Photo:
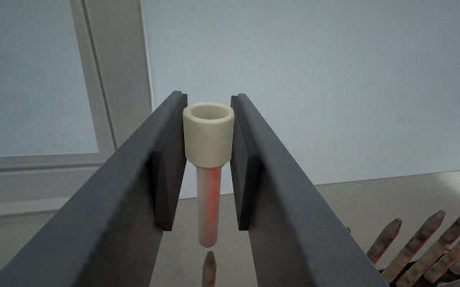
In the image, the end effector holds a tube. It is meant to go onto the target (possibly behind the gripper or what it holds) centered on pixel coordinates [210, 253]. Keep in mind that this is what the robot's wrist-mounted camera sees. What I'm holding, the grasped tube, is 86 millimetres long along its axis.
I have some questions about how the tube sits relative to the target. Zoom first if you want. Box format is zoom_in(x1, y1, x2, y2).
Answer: zoom_in(150, 180, 250, 280)
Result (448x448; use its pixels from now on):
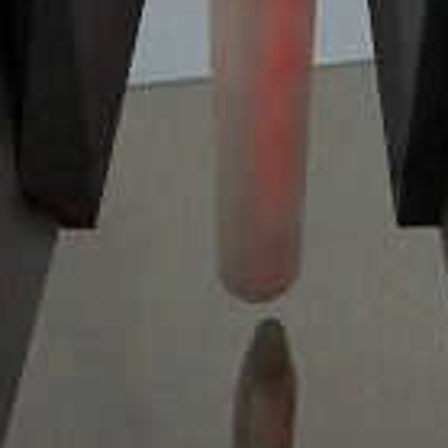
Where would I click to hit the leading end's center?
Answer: [259, 261]
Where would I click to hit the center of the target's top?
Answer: [270, 331]
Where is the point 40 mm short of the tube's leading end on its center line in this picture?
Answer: [262, 59]
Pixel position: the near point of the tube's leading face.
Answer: [256, 303]
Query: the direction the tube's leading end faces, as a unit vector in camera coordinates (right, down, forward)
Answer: [-0.07, 0.85, 0.52]
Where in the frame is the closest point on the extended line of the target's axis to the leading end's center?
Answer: [271, 323]
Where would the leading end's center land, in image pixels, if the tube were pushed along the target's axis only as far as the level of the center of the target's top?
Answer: [259, 269]
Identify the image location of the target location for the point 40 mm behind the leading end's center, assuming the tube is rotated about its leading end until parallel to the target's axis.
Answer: [272, 45]
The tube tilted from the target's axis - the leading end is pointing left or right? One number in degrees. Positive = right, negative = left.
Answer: 2
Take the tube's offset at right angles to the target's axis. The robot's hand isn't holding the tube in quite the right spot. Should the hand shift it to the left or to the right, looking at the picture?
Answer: It should shift it to the right.
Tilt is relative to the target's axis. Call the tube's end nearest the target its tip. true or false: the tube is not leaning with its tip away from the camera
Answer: false
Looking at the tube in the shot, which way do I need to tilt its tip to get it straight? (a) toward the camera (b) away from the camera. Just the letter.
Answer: a
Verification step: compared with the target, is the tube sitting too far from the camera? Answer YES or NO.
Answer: YES
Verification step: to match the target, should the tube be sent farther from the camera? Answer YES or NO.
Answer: NO
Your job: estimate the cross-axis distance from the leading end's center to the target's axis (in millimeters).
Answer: 9.4 mm
